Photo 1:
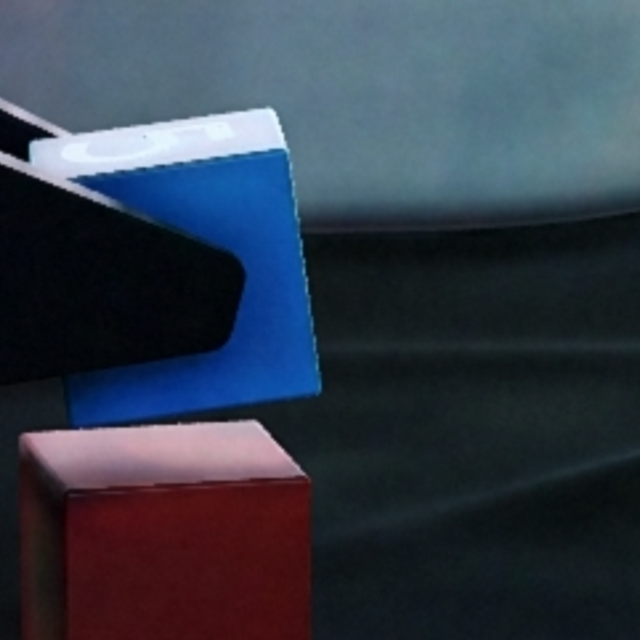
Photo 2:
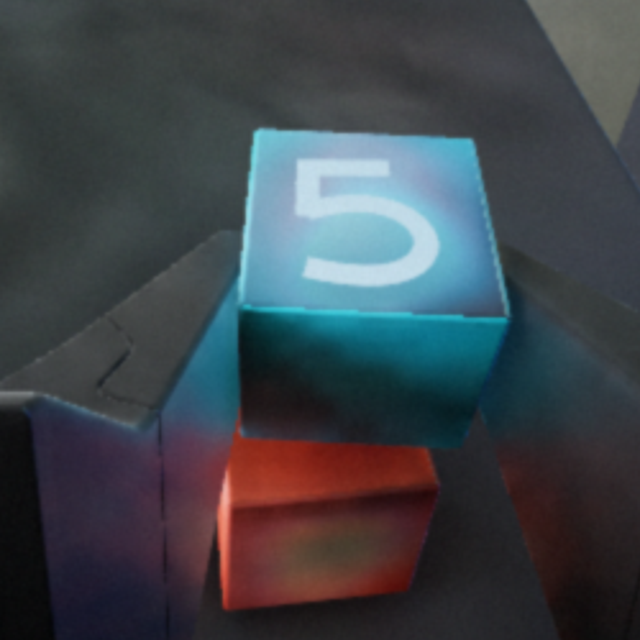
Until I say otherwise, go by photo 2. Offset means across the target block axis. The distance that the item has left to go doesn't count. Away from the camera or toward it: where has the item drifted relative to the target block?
Away from it

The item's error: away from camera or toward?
Away from the camera.

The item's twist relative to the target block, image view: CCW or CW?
CW

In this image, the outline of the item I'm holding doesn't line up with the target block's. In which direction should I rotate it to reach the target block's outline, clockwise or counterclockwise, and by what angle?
Counterclockwise, 9°.

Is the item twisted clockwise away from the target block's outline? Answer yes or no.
Yes

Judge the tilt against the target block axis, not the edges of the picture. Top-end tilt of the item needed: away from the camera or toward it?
The top end needs tilting 8° away from the camera.

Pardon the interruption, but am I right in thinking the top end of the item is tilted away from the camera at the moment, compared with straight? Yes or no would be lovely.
No

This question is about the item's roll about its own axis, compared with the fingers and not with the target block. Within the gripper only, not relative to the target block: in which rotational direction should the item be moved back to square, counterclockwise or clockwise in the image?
Counterclockwise

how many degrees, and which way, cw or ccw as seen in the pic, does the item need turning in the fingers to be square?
2° ccw

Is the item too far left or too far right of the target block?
right

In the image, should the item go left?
Yes

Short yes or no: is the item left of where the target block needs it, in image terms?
No
